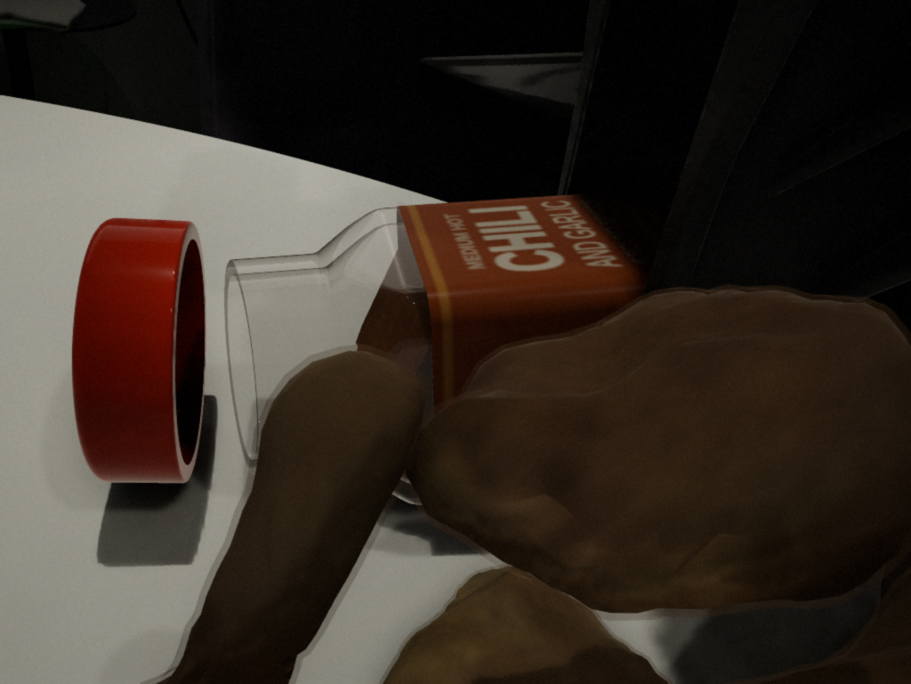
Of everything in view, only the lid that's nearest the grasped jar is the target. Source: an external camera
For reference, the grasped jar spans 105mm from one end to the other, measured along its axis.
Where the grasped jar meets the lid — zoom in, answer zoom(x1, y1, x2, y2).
zoom(100, 80, 570, 550)
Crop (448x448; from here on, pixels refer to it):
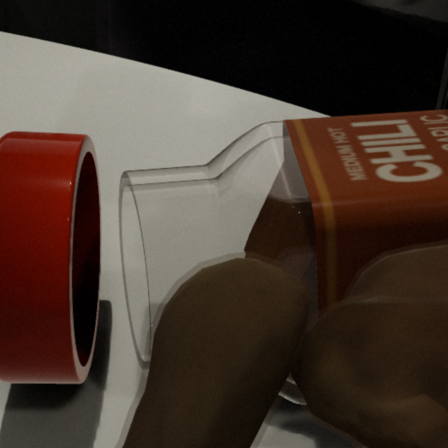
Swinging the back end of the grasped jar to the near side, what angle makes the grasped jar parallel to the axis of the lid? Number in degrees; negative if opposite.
-3.2
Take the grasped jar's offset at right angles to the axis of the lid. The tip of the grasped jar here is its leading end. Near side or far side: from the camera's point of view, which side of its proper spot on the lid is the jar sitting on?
Far side
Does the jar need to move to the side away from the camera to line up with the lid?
No
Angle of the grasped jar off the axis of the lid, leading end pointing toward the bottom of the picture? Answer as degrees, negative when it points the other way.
7.1
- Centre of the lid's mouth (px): (86, 258)
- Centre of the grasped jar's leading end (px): (135, 273)
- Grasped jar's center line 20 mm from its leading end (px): (242, 262)
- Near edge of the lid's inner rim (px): (71, 256)
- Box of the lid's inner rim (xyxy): [71, 150, 98, 365]
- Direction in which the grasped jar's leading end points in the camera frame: [-0.98, 0.10, -0.16]
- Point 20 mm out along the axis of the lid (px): (199, 261)
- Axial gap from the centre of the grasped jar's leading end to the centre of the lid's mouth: 8.3 mm
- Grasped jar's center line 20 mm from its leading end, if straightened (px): (242, 275)
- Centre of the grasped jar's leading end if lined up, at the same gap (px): (134, 259)
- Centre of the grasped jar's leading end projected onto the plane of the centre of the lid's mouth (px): (88, 272)
